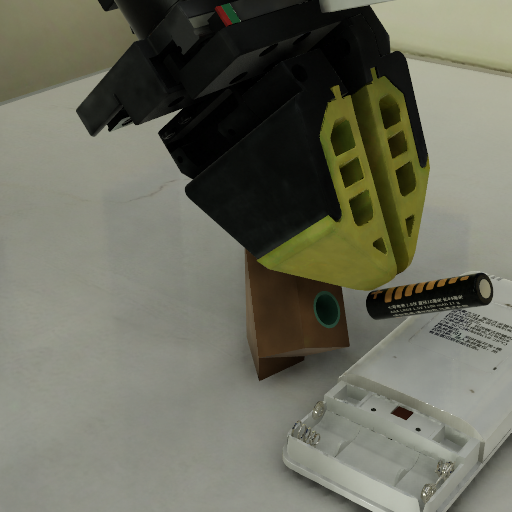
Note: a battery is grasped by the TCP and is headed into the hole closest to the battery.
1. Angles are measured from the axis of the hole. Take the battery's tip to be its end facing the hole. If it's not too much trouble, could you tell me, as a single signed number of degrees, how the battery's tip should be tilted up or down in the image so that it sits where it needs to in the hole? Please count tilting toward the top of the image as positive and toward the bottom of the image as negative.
-4°
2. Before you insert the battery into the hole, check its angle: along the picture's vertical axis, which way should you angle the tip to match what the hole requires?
Down
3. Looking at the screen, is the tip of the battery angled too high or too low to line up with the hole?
Too high
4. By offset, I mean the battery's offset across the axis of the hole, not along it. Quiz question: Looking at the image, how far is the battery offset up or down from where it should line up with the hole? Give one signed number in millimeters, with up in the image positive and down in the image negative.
-2.6 mm
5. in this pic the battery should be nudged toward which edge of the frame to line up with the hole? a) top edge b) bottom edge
a
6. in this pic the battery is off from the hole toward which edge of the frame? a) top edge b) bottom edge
b
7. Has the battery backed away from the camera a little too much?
Yes
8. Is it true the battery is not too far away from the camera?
No
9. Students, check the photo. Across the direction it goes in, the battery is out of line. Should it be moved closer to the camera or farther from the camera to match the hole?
Closer
